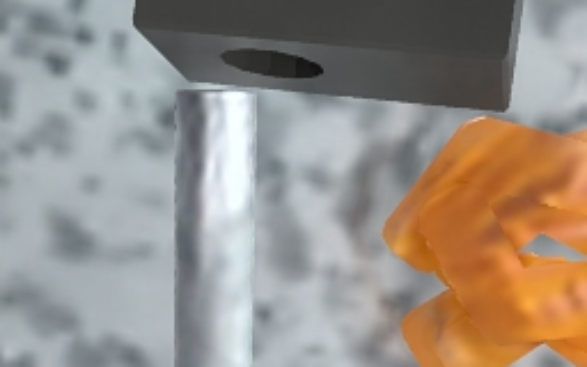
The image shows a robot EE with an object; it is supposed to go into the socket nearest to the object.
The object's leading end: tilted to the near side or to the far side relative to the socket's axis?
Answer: near side
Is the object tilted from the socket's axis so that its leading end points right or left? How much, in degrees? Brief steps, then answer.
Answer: Leading end at x=216, y=92
20 mm back along its center line: x=213, y=292
If it were straight, that would be at x=187, y=294
The difference has a component of 25.5 px right
At about 10.07 px/mm, that's 25.5 / 10.07 = 2.5 mm
Its rear end leans asin(2.5 / 20) = 7° that way, so its leading end points left
Answer: left, 7°
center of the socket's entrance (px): x=271, y=64
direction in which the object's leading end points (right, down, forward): [0.03, -0.97, -0.24]
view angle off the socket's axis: 76°
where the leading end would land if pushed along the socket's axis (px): x=221, y=57
